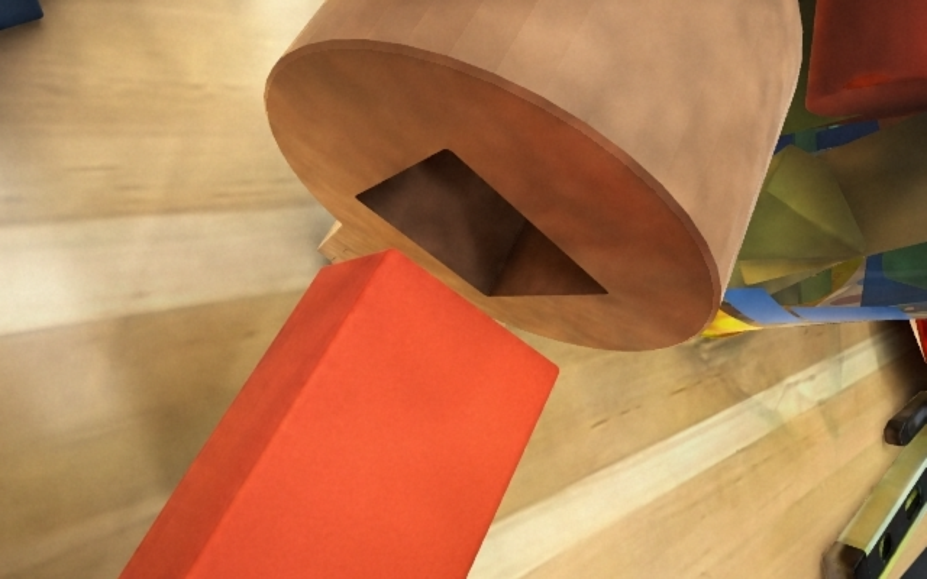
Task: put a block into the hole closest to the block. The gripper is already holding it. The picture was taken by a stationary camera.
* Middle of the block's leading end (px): (433, 312)
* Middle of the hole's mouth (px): (471, 241)
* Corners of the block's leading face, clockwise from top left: (322, 264), (392, 244), (565, 369), (457, 352)
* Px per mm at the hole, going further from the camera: 2.0
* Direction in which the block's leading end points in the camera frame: [0.45, -0.84, 0.30]
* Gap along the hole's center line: 15.8 mm
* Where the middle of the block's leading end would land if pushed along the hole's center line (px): (470, 242)
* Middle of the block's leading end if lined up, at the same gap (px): (434, 311)

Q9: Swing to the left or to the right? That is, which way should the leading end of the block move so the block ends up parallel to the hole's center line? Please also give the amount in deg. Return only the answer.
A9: 0°

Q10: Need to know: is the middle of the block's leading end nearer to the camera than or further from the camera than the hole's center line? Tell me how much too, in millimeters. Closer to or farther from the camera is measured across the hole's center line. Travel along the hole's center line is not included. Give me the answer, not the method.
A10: Further, 0.9 mm

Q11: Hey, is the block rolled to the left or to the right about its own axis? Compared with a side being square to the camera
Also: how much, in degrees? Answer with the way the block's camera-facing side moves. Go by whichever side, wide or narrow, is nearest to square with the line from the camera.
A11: Right, 24°

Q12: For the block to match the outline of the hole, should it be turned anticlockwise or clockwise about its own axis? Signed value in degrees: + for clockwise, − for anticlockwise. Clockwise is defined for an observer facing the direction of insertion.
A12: 1
